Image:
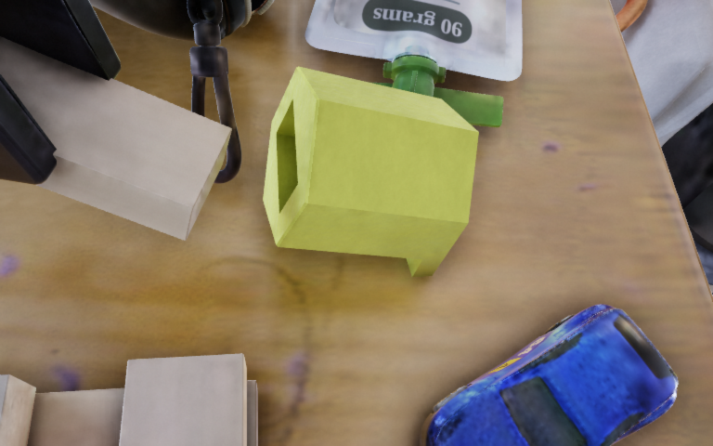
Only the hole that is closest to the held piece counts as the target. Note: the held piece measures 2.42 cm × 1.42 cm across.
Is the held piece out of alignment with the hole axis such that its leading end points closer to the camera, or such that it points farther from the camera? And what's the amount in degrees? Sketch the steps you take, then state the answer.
If it were straight, the held piece would be seen about 82° from end-on
It's seen about 95° from end-on
Its back end leans 95 - 82 = 13° farther from the camera, so its leading end points closer to the camera
=> 13° closer
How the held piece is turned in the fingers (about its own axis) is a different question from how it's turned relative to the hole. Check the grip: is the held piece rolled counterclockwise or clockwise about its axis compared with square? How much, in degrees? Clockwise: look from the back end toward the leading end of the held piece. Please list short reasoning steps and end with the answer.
Across its leading end, its midline runs from (189, 225) to (227, 146)
Square in the fingers, that would run from (188, 227) to (228, 145)
So it's rolled about 4° counterclockwise
=> 4° counterclockwise
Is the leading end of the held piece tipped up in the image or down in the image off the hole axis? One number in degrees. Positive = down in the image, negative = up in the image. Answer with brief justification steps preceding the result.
Leading end at (209, 184)
30 mm back along its center line: (77, 131)
If it were straight, that would be at (60, 165)
The difference has a component of 35.1 px up in the image
At about 4.74 px/mm, that's 35.1 / 4.74 = 7.4 mm
Its back end leans asin(7.4 / 30) = 14° that way, so its leading end points down in the image
=> 14
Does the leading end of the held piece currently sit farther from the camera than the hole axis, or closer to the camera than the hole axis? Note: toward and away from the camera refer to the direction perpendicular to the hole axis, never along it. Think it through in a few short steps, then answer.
Leading end at (209, 184), hole at (286, 156)
Gap along the axis ≈ 18.6 mm
Pushed straight in, it lands at (288, 194)
Its miss has a component of 6.8 px closer to the camera
Scale that way ≈ 1.1 px/mm
Offset = 6.8 / 1.1 = 6.2 mm
=> Closer
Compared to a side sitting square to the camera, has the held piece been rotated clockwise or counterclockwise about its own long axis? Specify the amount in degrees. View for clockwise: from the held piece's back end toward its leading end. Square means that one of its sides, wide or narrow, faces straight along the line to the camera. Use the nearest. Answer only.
35° counterclockwise
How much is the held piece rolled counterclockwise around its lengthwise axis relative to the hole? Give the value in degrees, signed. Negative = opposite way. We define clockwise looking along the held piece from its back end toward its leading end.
3
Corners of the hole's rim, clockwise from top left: (293, 98), (298, 183), (279, 214), (276, 133)
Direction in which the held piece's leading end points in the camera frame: [0.91, 0.37, 0.18]
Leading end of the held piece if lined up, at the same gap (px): (210, 144)
